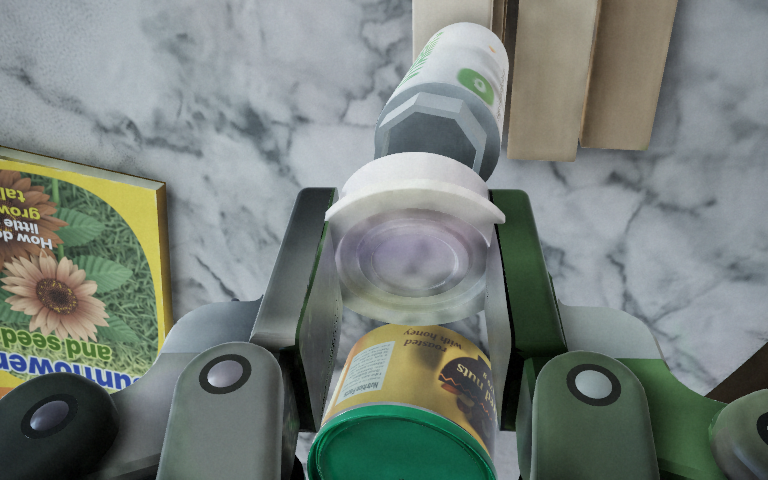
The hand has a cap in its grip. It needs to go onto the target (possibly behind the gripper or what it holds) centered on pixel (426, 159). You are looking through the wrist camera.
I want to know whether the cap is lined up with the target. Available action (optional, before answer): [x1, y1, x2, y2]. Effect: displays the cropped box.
[170, 10, 500, 340]
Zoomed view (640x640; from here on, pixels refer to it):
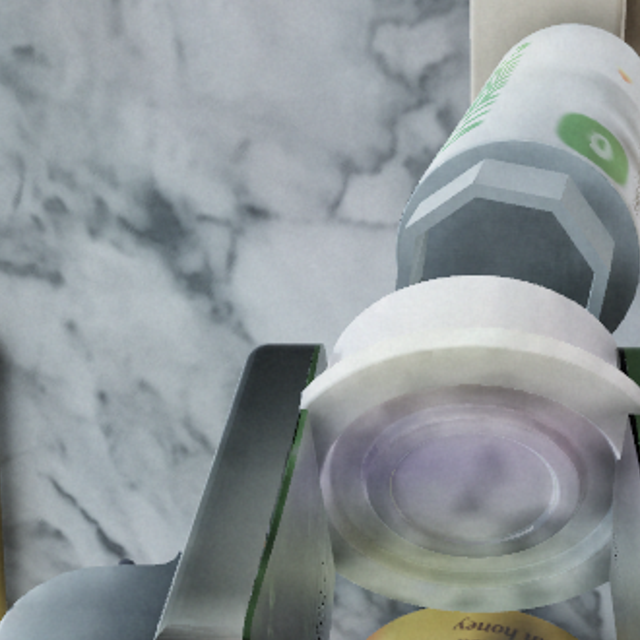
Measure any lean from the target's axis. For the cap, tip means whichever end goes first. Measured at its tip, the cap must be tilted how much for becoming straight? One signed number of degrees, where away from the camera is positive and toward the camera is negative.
+14°
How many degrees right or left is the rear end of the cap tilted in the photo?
12° right.
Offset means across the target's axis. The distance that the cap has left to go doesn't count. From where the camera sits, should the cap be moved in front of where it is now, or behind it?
in front
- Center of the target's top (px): (497, 290)
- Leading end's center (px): (475, 392)
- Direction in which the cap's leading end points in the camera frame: [0.06, -0.72, 0.69]
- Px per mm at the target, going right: 9.4
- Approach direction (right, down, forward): [0.20, -0.48, 0.85]
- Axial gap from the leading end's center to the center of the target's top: 18.4 mm
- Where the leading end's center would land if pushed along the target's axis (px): (502, 317)
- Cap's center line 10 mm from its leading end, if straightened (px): (458, 443)
